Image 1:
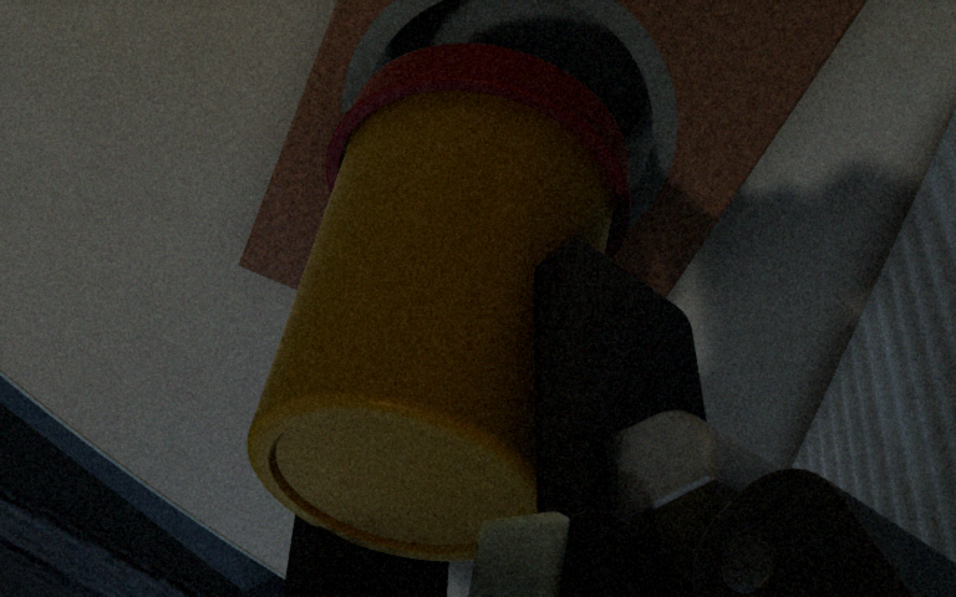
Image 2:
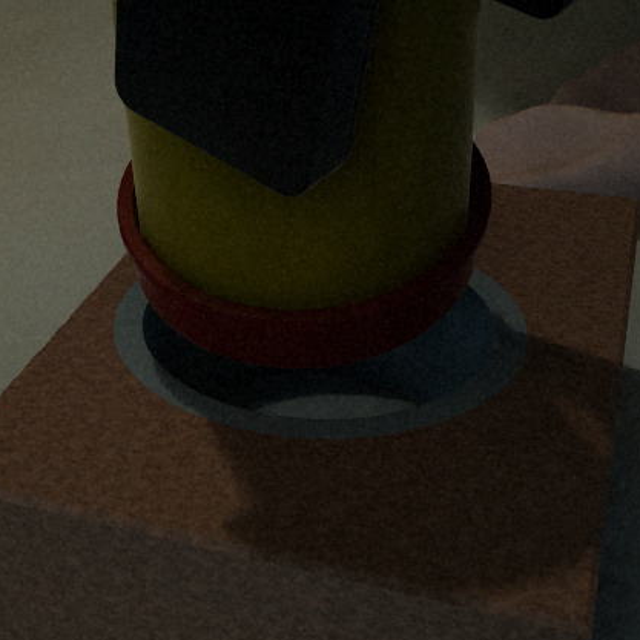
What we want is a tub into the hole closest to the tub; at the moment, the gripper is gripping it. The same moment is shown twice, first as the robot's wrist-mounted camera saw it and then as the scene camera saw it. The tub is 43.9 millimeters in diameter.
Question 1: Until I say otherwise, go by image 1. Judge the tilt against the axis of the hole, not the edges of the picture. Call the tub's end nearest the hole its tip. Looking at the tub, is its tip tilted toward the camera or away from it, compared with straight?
toward
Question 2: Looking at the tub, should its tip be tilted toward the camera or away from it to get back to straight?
away
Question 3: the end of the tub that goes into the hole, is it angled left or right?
right
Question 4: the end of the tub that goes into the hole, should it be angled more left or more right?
left
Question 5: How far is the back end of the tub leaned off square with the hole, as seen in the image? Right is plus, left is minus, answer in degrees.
-2°
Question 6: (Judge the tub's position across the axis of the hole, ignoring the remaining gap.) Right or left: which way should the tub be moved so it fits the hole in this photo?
right
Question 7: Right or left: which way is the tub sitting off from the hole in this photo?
left
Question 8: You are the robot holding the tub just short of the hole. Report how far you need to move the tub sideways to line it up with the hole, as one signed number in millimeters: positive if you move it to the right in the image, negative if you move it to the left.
+2.0 mm
